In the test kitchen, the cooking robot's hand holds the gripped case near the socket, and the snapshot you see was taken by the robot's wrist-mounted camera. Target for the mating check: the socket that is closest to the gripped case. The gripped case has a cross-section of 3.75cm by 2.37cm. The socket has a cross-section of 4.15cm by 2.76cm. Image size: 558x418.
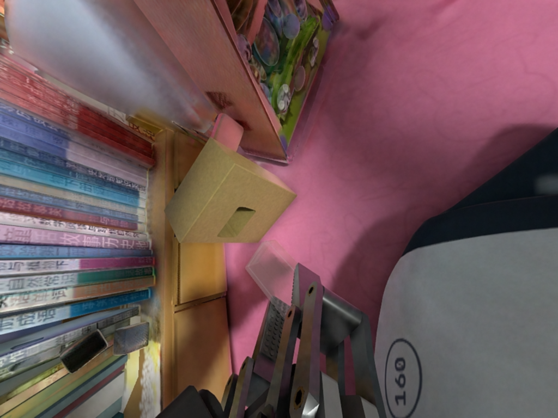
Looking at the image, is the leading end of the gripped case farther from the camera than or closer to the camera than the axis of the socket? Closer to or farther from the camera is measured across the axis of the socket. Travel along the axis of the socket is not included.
farther

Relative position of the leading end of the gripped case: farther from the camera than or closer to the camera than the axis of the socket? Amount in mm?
17 mm farther

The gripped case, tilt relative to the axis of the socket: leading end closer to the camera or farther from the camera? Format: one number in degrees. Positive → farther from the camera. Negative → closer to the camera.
-1.3

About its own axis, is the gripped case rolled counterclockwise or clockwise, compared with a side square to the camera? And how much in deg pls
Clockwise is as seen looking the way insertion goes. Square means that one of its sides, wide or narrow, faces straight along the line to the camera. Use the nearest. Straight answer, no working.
34.4° counterclockwise

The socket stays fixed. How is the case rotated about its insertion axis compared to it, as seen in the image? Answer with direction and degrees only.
counterclockwise 6.4 degrees

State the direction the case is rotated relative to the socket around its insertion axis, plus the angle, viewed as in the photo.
counterclockwise, 6.4°
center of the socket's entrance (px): (237, 223)
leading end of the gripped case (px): (259, 252)
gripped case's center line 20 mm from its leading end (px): (272, 266)
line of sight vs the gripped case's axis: 69.1°
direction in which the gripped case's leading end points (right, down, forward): [-0.66, -0.61, 0.44]
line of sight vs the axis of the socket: 56.7°
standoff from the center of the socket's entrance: 34 mm
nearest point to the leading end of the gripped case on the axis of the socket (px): (254, 247)
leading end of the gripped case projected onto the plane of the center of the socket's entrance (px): (242, 229)
